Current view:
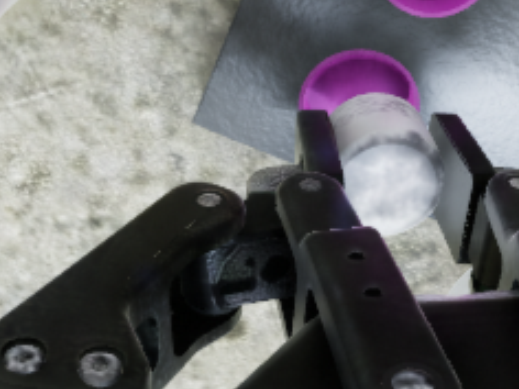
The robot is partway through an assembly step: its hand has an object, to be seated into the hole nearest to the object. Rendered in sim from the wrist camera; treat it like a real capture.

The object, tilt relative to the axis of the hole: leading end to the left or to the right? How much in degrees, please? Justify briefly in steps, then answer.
Leading end at [372, 144]
20 mm back along its center line: [386, 184]
If it were straight, that would be at [376, 184]
The difference has a component of 9.2 px to the right
At about 4.35 px/mm, that's 9.2 / 4.35 = 2.1 mm
Its back end leans asin(2.1 / 20) = 6° that way, so its leading end points to the left
So: Left, 6°
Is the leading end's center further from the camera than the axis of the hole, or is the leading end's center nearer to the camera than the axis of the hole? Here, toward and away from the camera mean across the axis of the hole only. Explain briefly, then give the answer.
Leading end at [372, 144], hole at [359, 106]
Gap along the axis ≈ 16.3 mm
Pushed straight in, it lands at [370, 117]
Its miss has a component of 11.4 px further from the camera
Scale that way ≈ 3.3 px/mm
Offset = 11.4 / 3.3 = 3.5 mm
So: Further
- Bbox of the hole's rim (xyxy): [303, 54, 414, 156]
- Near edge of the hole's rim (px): [353, 54]
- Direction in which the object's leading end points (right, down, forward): [0.02, -0.37, 0.93]
